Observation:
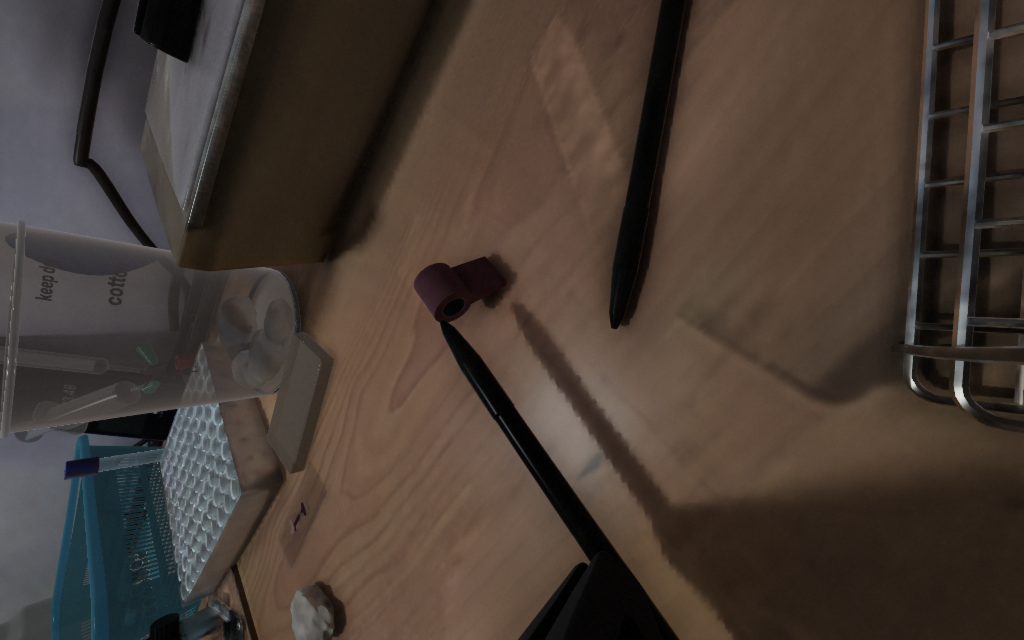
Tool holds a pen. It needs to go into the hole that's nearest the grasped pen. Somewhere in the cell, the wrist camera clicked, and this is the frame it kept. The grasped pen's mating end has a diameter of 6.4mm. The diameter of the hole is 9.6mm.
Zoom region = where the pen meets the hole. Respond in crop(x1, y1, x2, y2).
crop(390, 260, 510, 380)
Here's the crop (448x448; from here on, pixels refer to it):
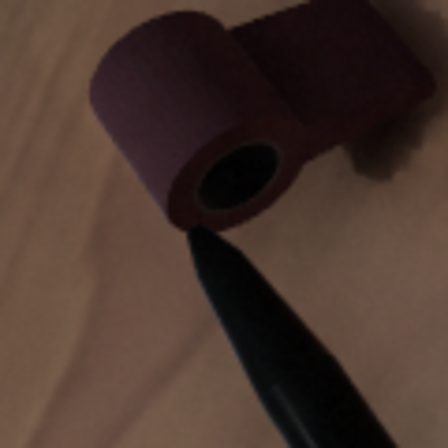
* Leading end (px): (194, 228)
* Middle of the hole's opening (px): (239, 177)
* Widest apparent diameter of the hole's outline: 92 px
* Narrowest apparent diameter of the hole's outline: 50 px
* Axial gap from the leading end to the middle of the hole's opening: 4.8 mm
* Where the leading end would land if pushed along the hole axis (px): (171, 196)
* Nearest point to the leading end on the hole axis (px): (262, 208)
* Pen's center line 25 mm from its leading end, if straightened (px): (326, 417)

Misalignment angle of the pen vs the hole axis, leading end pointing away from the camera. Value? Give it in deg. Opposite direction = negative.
-5

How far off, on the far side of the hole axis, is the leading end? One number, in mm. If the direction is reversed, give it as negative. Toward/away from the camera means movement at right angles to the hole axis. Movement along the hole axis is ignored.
-4.3
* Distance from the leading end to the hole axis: 8.0 mm
